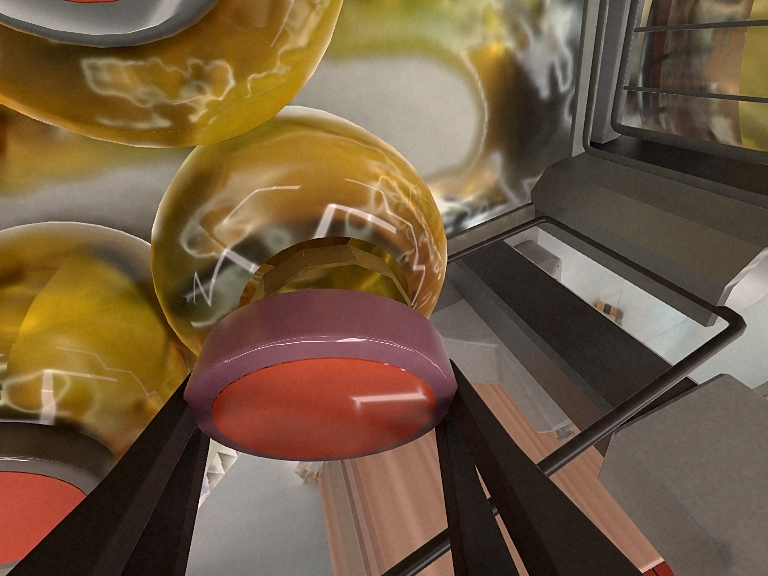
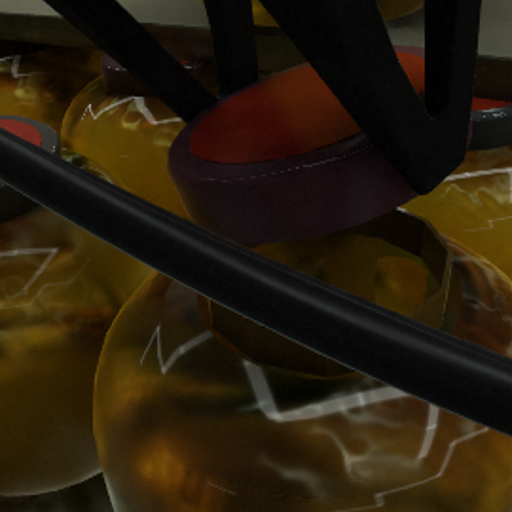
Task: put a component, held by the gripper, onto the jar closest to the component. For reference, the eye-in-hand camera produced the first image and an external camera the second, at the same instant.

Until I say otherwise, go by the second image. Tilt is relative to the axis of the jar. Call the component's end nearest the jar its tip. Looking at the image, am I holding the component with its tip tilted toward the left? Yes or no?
No

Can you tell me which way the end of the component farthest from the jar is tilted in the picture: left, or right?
Left

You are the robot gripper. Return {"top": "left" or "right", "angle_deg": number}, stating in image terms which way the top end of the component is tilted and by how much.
{"top": "left", "angle_deg": 15.8}

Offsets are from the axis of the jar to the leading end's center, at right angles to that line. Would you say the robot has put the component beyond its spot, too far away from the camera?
Yes

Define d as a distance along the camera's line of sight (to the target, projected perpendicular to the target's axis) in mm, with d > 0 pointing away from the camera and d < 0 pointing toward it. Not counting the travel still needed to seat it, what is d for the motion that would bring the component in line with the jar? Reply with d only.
-8
